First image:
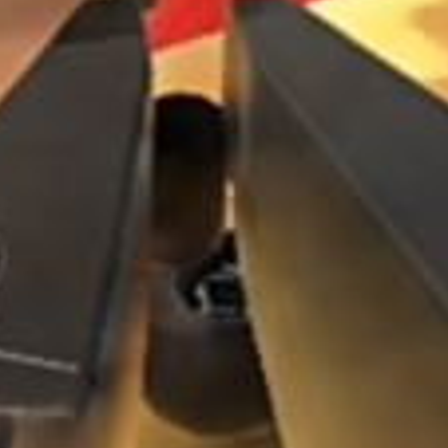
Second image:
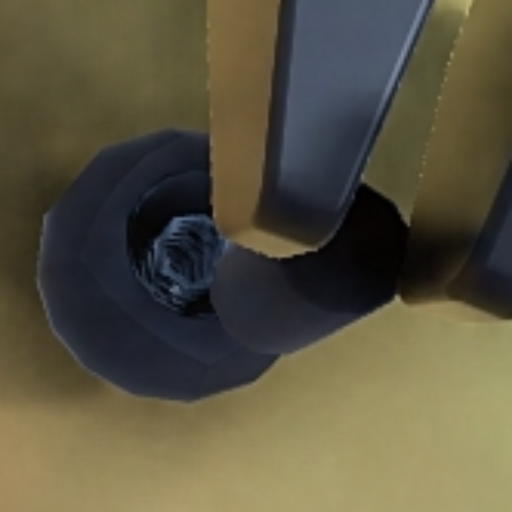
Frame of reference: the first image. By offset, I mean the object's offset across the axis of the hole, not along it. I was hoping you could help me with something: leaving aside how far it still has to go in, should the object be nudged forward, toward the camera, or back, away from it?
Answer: forward
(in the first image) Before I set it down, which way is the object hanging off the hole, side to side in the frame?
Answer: Left
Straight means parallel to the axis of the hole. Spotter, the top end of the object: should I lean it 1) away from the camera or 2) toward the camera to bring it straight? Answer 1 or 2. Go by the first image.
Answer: 1
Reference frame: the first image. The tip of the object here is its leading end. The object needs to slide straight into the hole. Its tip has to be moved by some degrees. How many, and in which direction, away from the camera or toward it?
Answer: 2 degrees, toward the camera.
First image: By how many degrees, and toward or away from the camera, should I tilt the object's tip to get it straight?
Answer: 2 degrees, toward the camera.
